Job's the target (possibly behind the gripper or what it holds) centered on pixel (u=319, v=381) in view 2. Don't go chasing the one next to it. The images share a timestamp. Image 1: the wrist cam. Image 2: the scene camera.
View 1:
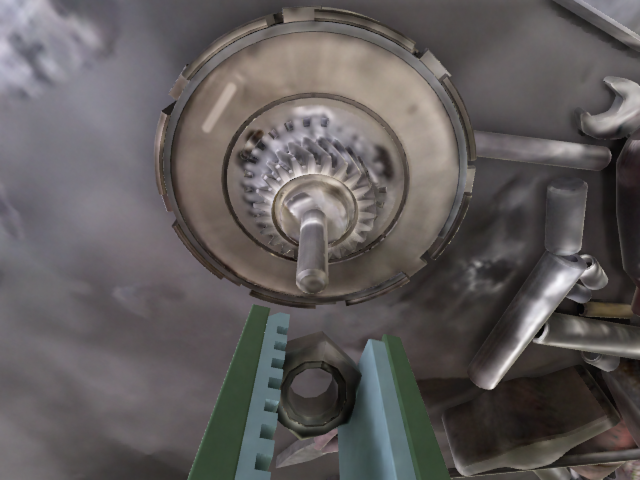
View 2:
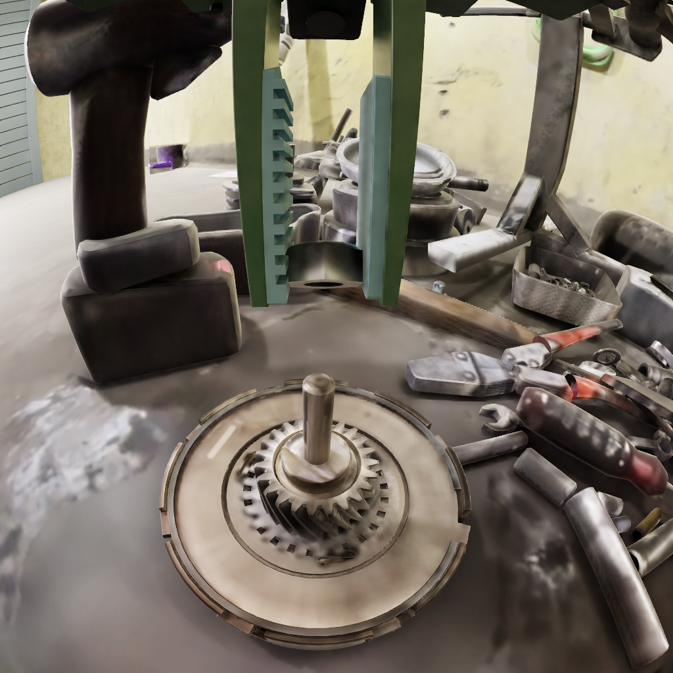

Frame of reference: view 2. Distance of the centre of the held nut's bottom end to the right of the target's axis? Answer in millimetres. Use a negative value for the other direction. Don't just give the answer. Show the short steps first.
Leading end at (323, 284), target at (319, 381)
Gap along the axis ≈ 29.2 mm
Pushed straight on, it lands at (319, 380)
Its miss has a component of 0.7 px to the right
Scale that way ≈ 3.62 px/mm
Offset = 0.7 / 3.62 = 0.2 mm
Final answer: 0.2

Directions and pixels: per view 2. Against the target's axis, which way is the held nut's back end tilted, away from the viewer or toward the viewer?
Away

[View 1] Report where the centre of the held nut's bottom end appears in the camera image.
(310, 375)

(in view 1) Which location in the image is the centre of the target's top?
(312, 284)

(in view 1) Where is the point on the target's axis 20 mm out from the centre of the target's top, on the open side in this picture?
(310, 341)

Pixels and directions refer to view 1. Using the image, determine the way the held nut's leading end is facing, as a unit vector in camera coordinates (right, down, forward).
[-0.11, -0.03, 0.99]

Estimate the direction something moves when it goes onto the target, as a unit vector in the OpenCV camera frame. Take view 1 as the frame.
[0.00, -0.55, 0.83]

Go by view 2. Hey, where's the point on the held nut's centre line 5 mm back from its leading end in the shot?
(323, 263)

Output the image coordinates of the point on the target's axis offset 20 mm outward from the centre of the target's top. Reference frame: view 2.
(321, 319)

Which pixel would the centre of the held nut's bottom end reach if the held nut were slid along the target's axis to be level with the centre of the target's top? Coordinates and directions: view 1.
(313, 283)

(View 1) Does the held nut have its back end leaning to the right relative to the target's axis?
Yes
